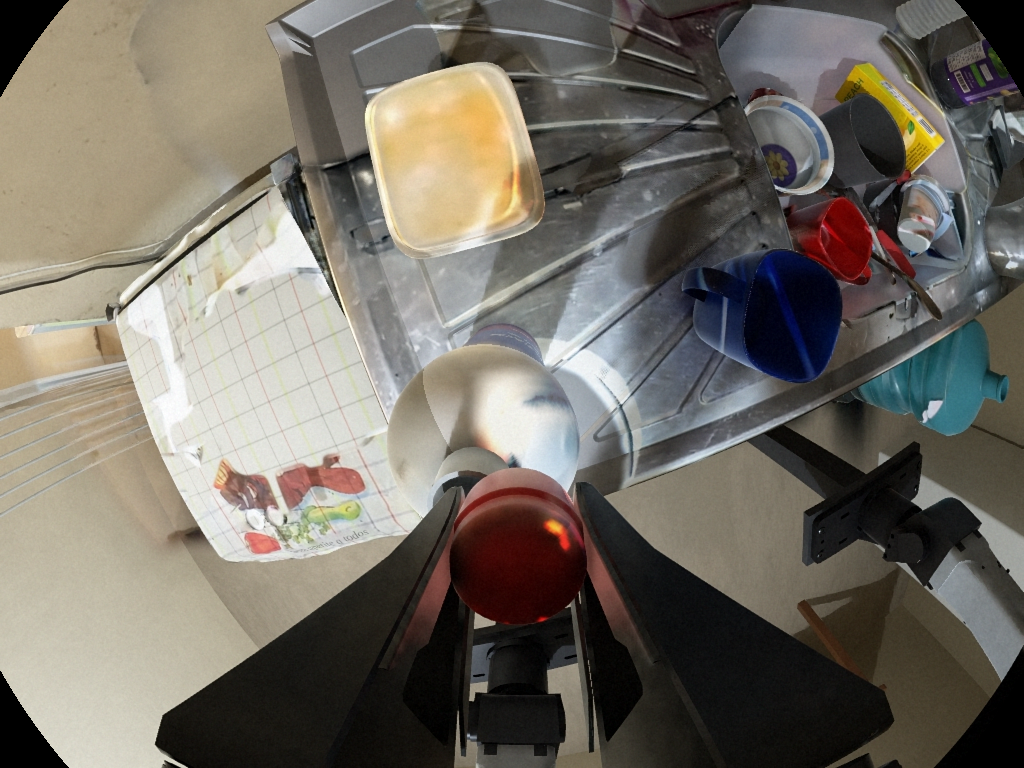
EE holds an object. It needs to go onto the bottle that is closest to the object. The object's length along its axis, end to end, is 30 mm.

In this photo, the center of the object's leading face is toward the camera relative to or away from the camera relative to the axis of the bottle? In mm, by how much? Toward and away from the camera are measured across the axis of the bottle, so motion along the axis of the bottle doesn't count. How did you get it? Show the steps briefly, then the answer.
Leading end at (517, 520), bottle at (468, 508)
Gap along the axis ≈ 5.8 mm
Pushed straight on, it lands at (518, 509)
Its miss has a component of 5.0 px toward the camera
Scale that way ≈ 3.24 px/mm
Offset = 5.0 / 3.24 = 1.5 mm
=> toward, 1.5 mm
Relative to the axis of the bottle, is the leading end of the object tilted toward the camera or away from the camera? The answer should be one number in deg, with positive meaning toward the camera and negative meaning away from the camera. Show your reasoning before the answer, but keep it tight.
If it were straight, the object would be seen about 32° from end-on
It's seen about 18° from end-on
Its rear end leans 32 - 18 = 14° toward the camera, so its leading end points away from the camera
=> -14
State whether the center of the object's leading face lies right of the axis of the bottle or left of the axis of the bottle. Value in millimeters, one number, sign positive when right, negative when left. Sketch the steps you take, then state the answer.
Leading end at (517, 520), bottle at (468, 508)
Gap along the axis ≈ 5.8 mm
Pushed straight on, it lands at (518, 509)
Its miss has a component of 49.0 px right
Scale that way ≈ 3.83 px/mm
Offset = 49.0 / 3.83 = 12.8 mm
=> 12.8
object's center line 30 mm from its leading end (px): (518, 572)
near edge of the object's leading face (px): (525, 466)
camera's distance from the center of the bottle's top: 10.8 cm
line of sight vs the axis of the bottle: 31°
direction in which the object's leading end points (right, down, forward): [0.01, 0.02, 1.00]
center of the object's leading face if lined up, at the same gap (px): (466, 520)
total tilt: 14°
